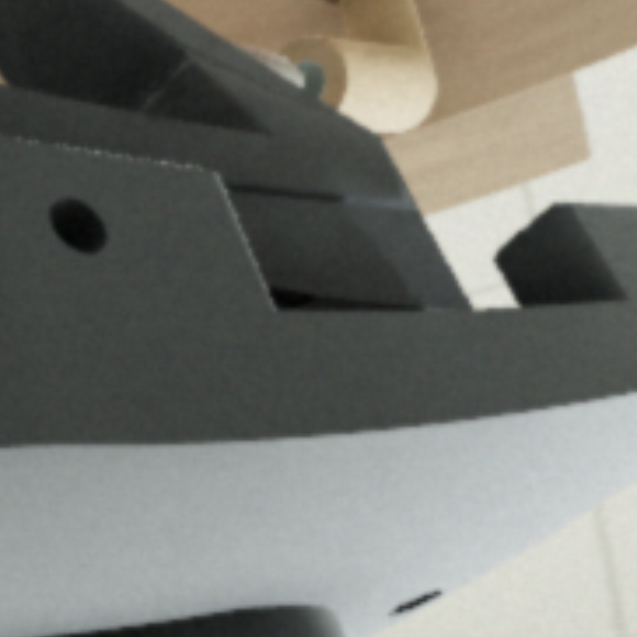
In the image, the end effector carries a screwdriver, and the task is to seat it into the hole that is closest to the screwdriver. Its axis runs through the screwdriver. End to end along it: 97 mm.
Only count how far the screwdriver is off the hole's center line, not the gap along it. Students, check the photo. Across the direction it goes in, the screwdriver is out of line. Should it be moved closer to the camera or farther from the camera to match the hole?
Farther

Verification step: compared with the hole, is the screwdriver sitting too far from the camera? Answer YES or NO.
NO

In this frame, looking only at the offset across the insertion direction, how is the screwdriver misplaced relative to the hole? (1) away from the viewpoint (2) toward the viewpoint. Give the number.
2
